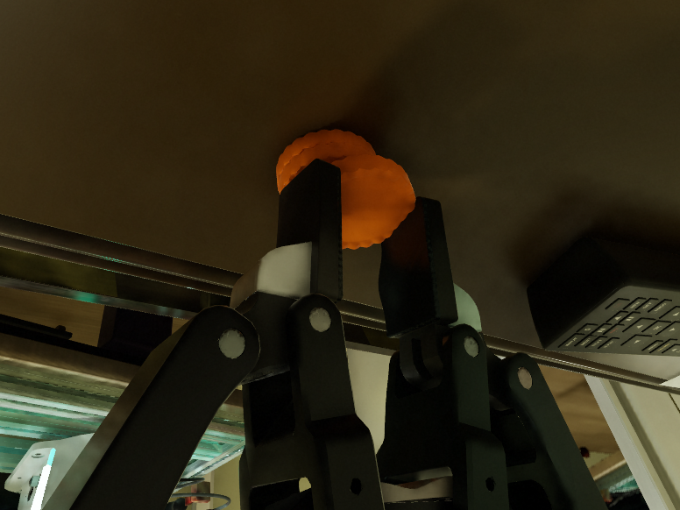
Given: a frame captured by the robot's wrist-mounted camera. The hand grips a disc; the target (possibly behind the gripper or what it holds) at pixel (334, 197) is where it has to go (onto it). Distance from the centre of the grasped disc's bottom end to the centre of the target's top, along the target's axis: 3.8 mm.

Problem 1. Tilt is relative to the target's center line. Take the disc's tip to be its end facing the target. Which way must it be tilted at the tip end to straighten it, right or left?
right
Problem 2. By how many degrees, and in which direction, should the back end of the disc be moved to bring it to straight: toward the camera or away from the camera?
2°, away from the camera
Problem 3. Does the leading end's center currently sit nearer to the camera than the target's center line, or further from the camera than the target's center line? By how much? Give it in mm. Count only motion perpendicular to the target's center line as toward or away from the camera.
Nearer, 2.5 mm
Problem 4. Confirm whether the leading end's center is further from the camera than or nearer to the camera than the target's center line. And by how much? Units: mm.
Nearer, 2.5 mm
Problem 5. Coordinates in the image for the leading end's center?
(356, 196)
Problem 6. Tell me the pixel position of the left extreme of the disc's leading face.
(302, 208)
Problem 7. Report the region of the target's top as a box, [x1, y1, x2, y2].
[280, 157, 386, 231]
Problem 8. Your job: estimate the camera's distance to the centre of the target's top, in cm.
15.6 cm
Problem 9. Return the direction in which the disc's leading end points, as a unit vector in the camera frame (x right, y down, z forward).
[-0.22, -0.68, 0.70]
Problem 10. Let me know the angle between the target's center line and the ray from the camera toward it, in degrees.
47°
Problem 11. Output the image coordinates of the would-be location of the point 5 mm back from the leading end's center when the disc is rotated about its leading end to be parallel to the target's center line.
(359, 208)
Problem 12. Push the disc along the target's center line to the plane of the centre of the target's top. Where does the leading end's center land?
(354, 187)
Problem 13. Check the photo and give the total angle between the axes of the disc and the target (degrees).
3°
